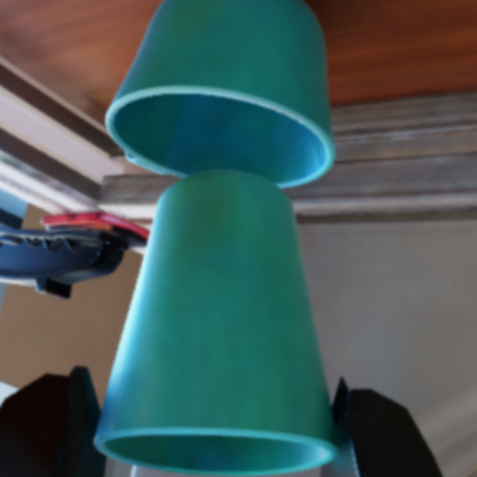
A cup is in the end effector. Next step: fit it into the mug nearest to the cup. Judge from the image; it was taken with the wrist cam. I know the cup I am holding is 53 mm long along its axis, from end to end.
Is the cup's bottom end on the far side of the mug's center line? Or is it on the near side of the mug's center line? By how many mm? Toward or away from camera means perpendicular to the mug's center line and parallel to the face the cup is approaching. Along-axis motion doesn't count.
11.8 mm to the near side
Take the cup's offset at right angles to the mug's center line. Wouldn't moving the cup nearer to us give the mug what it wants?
No
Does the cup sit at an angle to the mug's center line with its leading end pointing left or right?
Left
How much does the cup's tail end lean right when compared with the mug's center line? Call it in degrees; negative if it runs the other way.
5.8
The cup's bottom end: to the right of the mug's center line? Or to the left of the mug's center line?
Right
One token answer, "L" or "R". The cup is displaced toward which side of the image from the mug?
R
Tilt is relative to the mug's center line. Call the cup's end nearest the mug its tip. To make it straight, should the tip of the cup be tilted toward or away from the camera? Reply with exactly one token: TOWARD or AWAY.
TOWARD
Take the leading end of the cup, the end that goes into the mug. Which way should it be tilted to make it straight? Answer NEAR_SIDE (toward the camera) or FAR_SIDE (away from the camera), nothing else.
NEAR_SIDE
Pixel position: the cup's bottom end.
(225, 211)
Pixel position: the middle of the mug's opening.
(218, 148)
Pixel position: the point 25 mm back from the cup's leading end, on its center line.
(221, 315)
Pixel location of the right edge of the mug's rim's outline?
(324, 167)
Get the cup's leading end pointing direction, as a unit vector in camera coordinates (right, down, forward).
[0.04, -0.74, 0.67]
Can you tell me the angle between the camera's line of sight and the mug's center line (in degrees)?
67.3
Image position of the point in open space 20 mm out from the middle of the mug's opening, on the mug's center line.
(204, 224)
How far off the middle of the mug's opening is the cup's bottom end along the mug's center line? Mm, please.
19.4 mm
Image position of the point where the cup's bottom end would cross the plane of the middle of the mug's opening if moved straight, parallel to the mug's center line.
(238, 132)
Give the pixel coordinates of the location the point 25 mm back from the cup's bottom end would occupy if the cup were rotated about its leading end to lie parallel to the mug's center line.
(205, 324)
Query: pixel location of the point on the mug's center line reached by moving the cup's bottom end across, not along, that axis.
(205, 222)
